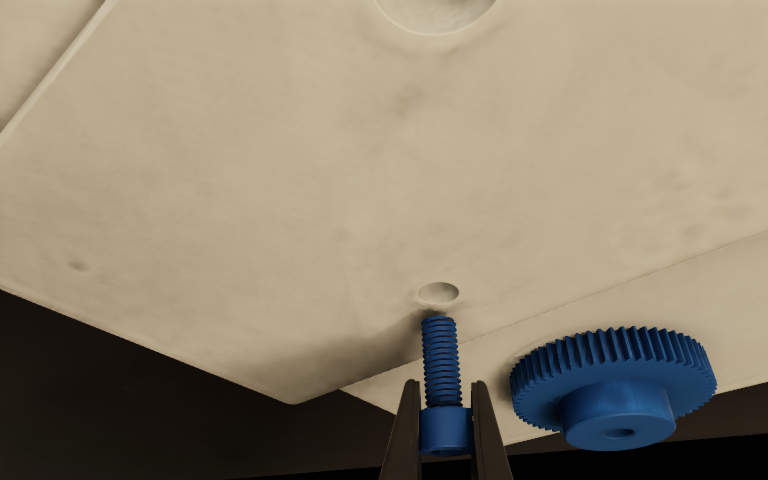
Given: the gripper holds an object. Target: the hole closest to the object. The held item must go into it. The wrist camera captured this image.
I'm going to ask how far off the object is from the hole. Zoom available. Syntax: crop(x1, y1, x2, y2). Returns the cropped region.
crop(310, 220, 510, 420)
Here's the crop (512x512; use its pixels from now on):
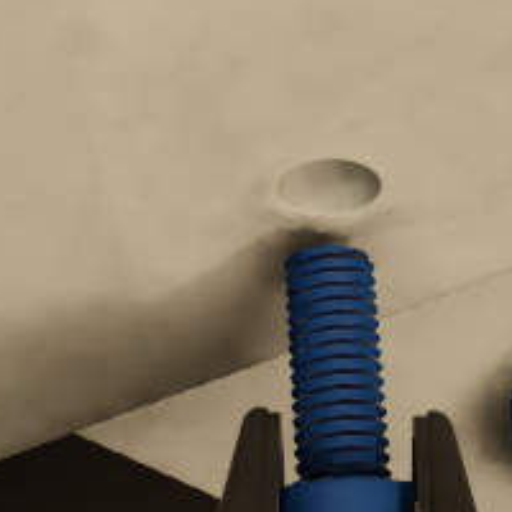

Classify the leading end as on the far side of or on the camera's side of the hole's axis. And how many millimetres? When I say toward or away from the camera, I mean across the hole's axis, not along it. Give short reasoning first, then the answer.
Leading end at (328, 261), hole at (329, 189)
Gap along the axis ≈ 3.2 mm
Pushed straight in, it lands at (327, 231)
Its miss has a component of 42.0 px away from the camera
Scale that way ≈ 5.91 px/mm
Offset = 42.0 / 5.91 = 7.1 mm
Answer: Far side, 7.1 mm

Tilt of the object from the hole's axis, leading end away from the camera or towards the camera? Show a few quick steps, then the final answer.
If it were straight, the object would be seen about 60° from end-on
It's seen about 70° from end-on
Its tail end leans 70 - 60 = 10° away from the camera, so its leading end points towards the camera
Answer: Towards

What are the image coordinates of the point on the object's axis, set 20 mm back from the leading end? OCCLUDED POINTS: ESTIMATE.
(344, 487)

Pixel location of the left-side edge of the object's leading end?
(283, 264)

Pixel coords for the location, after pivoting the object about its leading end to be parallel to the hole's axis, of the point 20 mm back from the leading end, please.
(340, 475)
